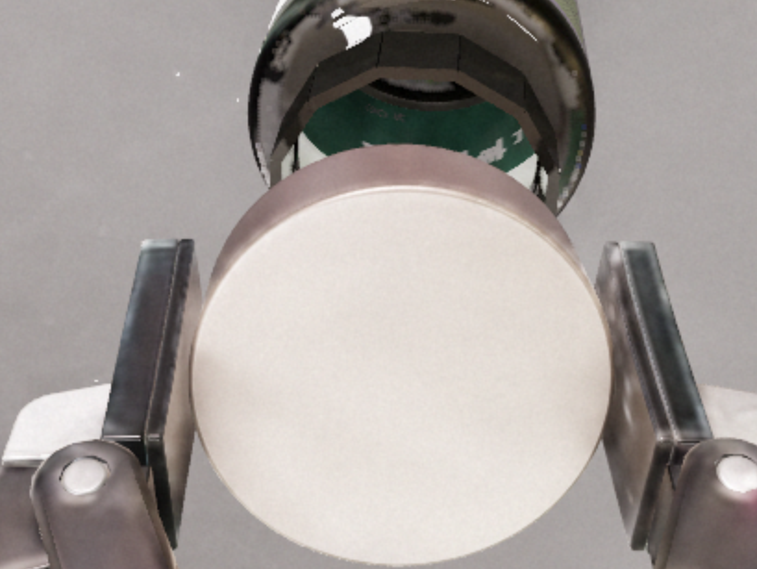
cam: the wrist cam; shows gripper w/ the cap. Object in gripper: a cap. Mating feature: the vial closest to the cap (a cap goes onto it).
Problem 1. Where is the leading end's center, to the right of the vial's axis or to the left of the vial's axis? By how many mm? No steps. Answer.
0.5 mm left
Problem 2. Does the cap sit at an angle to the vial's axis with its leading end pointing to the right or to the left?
left
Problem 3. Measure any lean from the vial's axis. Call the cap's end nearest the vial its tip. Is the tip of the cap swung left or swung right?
It's swung left.
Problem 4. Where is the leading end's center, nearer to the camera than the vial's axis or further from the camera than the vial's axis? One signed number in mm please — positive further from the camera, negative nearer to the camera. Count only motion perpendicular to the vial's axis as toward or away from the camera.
2.0
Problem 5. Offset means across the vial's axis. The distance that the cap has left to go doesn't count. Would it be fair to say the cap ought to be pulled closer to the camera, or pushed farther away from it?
pulled
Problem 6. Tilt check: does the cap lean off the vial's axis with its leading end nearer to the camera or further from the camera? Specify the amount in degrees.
10.3° further
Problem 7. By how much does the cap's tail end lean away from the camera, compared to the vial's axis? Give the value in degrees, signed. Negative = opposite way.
-10.3
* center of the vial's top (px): (412, 200)
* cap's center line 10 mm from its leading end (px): (400, 360)
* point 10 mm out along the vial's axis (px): (409, 232)
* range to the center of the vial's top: 20.1 cm
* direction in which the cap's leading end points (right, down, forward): [-0.02, -0.35, 0.94]
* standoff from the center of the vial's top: 32.8 mm
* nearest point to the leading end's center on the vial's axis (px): (402, 316)
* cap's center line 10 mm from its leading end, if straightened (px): (393, 370)
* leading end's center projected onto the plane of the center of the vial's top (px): (408, 210)
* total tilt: 11.2°
